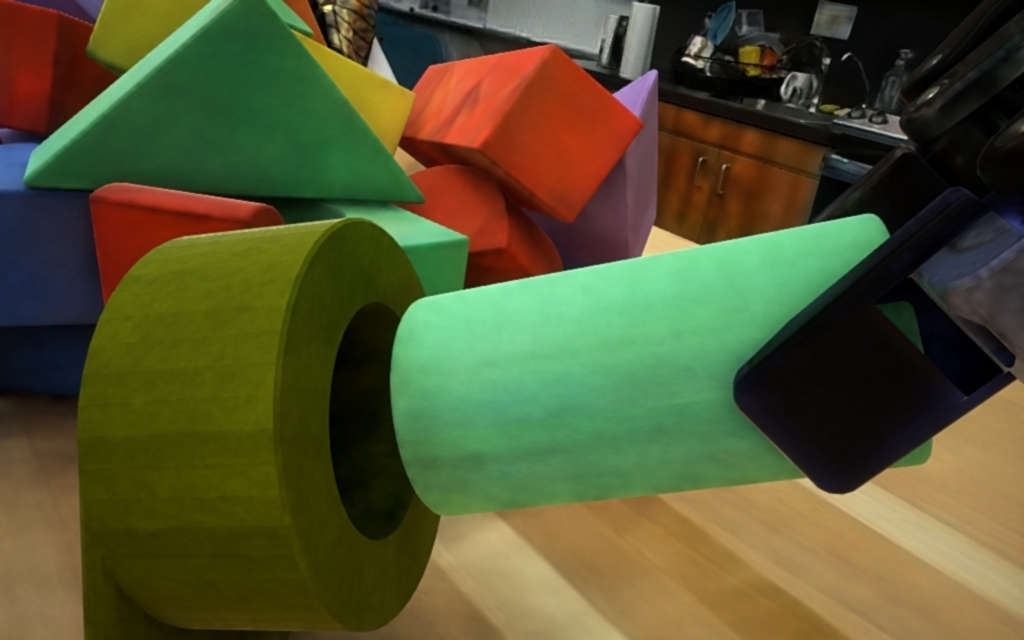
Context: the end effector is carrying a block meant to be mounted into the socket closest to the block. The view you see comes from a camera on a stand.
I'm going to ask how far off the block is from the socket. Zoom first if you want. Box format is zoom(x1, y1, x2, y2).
zoom(130, 10, 760, 640)
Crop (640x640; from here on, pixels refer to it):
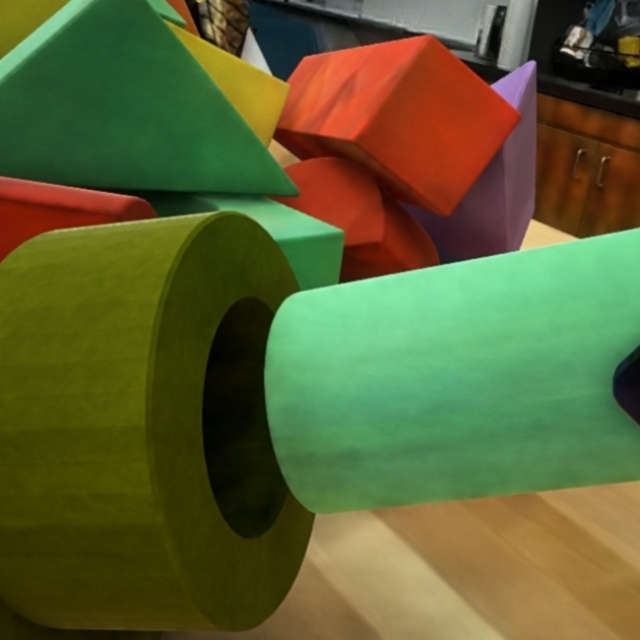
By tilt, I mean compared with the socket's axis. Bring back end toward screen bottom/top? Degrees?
Toward screen bottom, 5°
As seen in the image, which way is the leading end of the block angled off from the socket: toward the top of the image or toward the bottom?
bottom
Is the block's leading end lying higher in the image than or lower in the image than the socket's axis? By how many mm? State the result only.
higher, 1.7 mm
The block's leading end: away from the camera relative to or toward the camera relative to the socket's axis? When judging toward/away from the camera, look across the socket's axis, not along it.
away
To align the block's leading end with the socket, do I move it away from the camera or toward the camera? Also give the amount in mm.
toward, 2.5 mm
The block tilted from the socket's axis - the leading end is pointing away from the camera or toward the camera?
away
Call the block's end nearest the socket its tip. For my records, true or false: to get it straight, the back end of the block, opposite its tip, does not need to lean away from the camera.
False
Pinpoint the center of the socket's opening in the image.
(256, 414)
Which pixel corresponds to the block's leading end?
(310, 401)
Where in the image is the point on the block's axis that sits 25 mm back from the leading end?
(454, 379)
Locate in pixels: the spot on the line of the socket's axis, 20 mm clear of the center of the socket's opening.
(371, 409)
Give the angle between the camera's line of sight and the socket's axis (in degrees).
66 degrees
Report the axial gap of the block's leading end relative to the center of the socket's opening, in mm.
8.7 mm
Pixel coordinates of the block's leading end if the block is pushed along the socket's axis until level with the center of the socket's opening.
(261, 404)
